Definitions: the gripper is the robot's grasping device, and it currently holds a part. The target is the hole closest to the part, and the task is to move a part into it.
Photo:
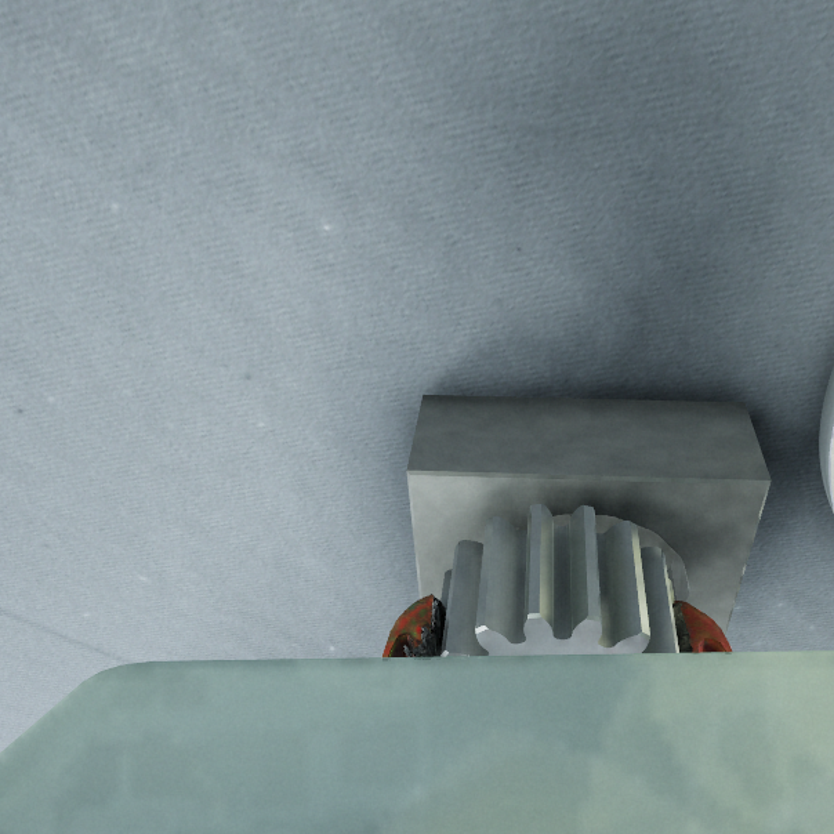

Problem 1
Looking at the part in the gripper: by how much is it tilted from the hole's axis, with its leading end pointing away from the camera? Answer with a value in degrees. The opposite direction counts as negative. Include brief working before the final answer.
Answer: If it were straight, the part would be seen about 47° from end-on
It's seen about 47° from end-on
Its rear end leans 47 - 47 = 0°
Answer: 0

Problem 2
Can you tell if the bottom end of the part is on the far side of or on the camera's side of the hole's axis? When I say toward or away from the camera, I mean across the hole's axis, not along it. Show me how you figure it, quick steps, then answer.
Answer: Leading end at (556, 584), hole at (578, 594)
Gap along the axis ≈ 8.3 mm
Pushed straight in, it lands at (556, 553)
Its miss has a component of 41.4 px towards the camera
Scale that way ≈ 3.44 px/mm
Offset = 41.4 / 3.44 = 12.0 mm
Answer: camera's side

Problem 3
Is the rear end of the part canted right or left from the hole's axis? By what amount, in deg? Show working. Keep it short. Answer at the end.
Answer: Leading end at (556, 584)
10 mm back along its center line: (556, 625)
If it were straight, that would be at (557, 625)
The difference has a component of 0.4 px left
At about 5.59 px/mm, that's 0.4 / 5.59 = 0.1 mm
Its rear end leans asin(0.1 / 10) = 1° that way, so its leading end points right
Answer: left, 1°
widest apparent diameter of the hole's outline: 219 px
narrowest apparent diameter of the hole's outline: 147 px
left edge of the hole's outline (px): (470, 596)
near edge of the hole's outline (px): (577, 513)
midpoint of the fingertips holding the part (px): (557, 622)
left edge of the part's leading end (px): (445, 586)
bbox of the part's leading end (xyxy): [445, 501, 669, 654]
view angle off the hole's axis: 48°
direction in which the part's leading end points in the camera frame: [0.05, -0.66, 0.75]
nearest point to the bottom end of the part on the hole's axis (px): (579, 625)
